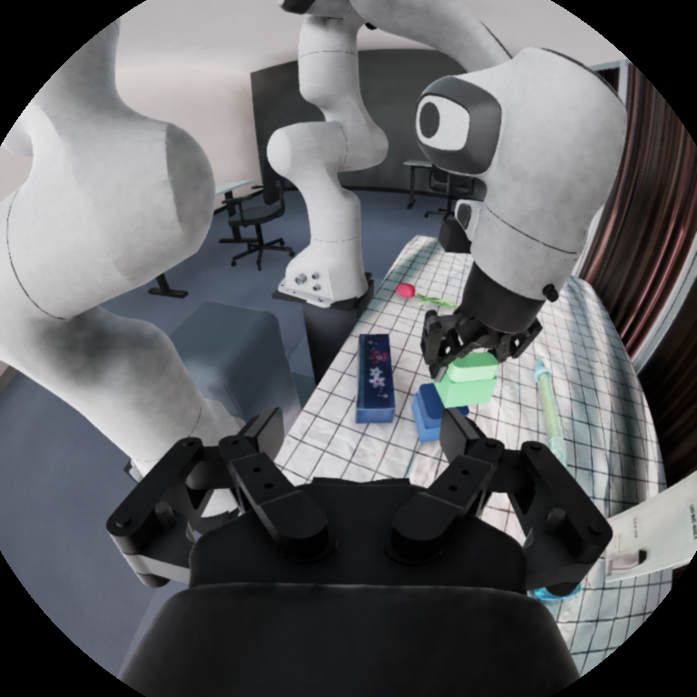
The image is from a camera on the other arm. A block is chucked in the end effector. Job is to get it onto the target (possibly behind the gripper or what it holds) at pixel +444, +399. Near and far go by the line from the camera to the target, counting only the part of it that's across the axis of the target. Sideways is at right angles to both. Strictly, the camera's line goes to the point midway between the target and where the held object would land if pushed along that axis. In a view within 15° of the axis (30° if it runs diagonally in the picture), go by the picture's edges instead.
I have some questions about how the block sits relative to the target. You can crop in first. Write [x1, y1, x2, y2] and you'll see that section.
[390, 310, 530, 450]
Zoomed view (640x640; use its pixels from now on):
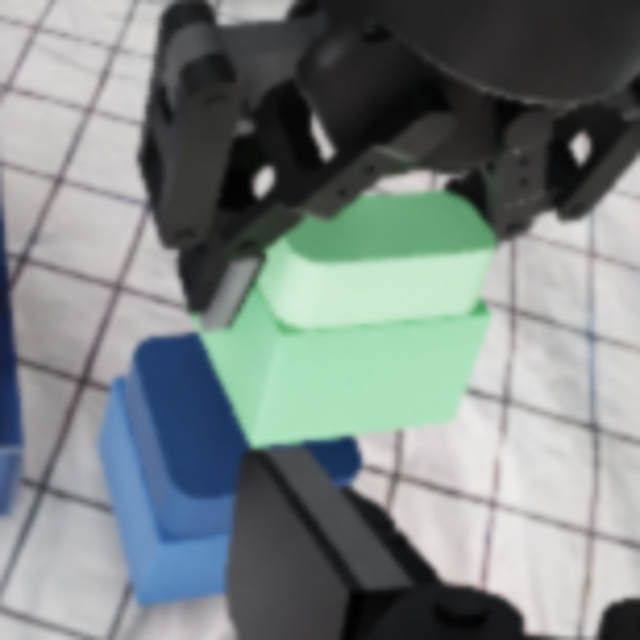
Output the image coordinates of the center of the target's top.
(247,406)
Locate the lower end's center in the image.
(316,360)
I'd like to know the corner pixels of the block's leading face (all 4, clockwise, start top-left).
(183,301), (369,286), (455,422), (250,448)
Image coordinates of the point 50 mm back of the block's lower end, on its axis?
(355,213)
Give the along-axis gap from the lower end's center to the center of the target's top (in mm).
19.2 mm
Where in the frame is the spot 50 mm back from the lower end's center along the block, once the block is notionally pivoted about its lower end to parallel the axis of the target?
(364,237)
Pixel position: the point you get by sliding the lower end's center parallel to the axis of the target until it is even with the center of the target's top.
(299,401)
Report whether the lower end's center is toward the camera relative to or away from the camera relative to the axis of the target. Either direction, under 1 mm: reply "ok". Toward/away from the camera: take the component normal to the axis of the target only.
Away
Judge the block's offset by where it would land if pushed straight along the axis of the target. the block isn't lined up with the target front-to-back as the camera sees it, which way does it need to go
forward, toward the camera
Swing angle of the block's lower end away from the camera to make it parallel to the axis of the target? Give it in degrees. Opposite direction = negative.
10
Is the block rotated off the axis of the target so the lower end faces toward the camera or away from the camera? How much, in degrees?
Toward, 10°
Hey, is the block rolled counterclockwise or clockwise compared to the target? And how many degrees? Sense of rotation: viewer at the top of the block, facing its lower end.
0°
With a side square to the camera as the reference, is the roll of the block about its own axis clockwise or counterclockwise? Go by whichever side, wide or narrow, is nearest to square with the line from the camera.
Counterclockwise
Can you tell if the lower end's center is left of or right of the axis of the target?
Right
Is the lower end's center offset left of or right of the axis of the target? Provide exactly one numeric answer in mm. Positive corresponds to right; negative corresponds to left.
14.1
